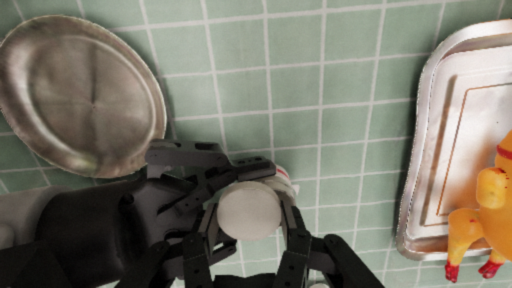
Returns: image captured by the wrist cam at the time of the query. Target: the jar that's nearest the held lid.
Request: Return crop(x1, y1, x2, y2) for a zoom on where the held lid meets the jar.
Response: crop(180, 110, 330, 260)
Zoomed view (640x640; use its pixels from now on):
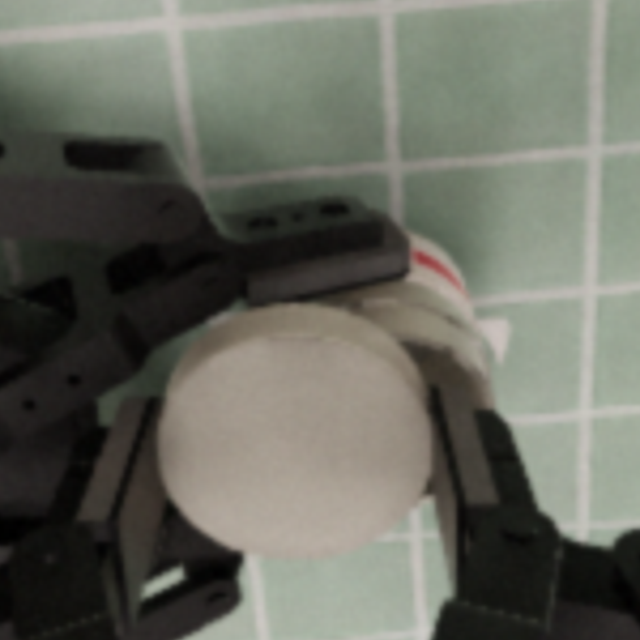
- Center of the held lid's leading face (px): [296, 416]
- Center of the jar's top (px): [385, 426]
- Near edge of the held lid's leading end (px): [287, 302]
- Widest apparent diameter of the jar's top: 224 px
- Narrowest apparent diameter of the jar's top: 178 px
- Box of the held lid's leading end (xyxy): [165, 302, 428, 519]
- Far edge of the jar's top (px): [389, 512]
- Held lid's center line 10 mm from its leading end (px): [295, 450]
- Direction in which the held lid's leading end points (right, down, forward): [-0.01, -0.36, 0.93]
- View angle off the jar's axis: 40 degrees
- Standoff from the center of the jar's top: 2 mm
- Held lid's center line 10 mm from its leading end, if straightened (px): [296, 451]
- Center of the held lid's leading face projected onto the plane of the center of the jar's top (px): [296, 411]

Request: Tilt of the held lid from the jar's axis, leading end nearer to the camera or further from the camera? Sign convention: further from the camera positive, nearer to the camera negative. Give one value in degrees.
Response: 1

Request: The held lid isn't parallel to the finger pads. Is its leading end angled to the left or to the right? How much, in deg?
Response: 0 degrees

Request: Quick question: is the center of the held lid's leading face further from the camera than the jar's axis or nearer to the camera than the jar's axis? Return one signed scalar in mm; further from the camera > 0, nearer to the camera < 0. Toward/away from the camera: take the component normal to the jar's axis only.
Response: -5

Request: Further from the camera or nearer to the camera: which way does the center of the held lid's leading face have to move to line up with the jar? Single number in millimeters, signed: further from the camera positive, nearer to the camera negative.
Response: 5
